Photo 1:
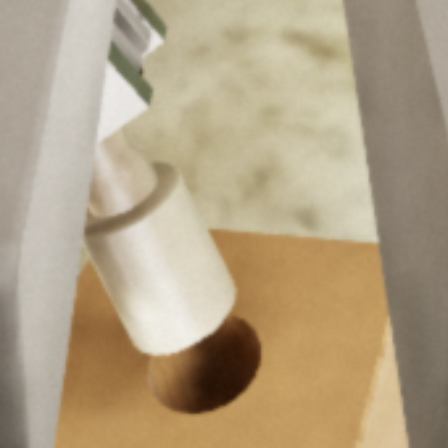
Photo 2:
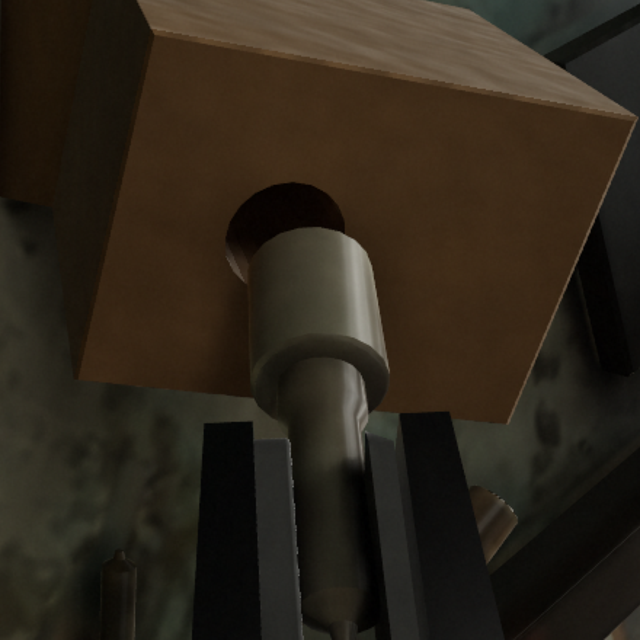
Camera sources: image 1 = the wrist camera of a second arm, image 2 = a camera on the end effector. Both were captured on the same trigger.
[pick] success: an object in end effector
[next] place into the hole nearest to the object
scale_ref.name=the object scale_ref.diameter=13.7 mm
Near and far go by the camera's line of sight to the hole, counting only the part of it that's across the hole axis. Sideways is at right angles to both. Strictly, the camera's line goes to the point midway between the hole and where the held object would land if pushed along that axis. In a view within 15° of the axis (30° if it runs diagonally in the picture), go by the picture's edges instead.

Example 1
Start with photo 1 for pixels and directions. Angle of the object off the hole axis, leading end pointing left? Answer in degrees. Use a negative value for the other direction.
-6.6

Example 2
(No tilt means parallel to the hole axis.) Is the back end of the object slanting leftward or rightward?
It slants leftward.

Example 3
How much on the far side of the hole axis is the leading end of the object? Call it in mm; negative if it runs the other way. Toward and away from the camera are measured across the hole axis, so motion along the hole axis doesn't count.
-0.5

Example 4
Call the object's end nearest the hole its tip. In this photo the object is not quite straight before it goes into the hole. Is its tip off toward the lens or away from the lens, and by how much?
Toward the lens, 14.8°

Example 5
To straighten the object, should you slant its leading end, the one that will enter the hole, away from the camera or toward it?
away
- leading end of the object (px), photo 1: (185, 314)
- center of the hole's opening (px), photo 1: (204, 361)
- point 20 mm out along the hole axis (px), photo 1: (162, 242)
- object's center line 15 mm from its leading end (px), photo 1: (133, 211)
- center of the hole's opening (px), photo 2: (285, 238)
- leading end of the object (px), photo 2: (309, 273)
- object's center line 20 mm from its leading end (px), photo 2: (321, 407)
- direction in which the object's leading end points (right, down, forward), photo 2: [0.04, -0.61, 0.79]
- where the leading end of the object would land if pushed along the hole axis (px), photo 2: (289, 239)
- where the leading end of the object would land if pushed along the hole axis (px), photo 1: (202, 364)

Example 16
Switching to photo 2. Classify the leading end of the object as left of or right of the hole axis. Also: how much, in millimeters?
0.4 mm right
